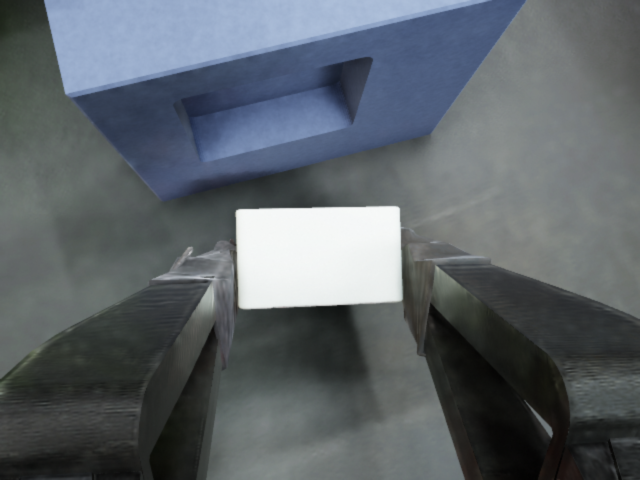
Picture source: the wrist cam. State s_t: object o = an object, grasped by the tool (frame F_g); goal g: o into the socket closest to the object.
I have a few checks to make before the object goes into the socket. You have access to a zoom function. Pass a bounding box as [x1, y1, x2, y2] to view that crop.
[80, 0, 450, 370]
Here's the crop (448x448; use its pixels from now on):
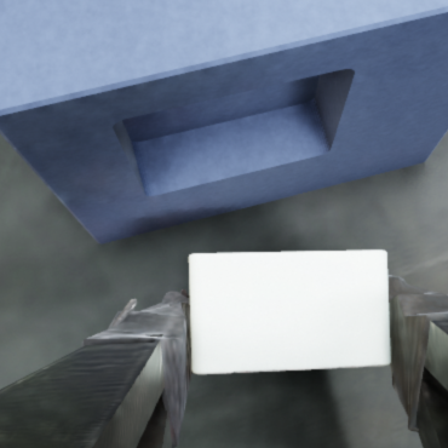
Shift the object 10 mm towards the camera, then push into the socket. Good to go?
No. Tilt the object's back end 14° right and 6° towards the camera, pivoting on its leading end. Twist it 3° counterclockwise, as seen from its back end. Then make that move, and slide it straight in.
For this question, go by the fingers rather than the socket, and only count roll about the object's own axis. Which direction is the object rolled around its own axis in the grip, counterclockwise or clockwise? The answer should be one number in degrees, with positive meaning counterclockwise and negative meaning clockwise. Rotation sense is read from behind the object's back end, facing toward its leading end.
-4
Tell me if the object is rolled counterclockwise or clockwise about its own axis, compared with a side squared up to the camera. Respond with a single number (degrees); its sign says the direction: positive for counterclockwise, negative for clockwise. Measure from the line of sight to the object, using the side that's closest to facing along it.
-7
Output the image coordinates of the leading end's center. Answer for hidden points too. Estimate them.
[279, 259]
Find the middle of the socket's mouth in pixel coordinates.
[237, 140]
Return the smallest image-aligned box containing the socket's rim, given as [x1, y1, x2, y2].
[110, 64, 357, 198]
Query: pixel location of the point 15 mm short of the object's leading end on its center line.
[282, 332]
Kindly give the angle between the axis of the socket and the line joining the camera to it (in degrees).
70
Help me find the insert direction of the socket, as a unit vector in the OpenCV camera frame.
[-0.27, -0.95, 0.14]
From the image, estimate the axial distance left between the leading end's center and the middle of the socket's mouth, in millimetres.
23
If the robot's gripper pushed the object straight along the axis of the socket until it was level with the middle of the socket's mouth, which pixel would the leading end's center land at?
[250, 155]
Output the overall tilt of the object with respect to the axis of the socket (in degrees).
15
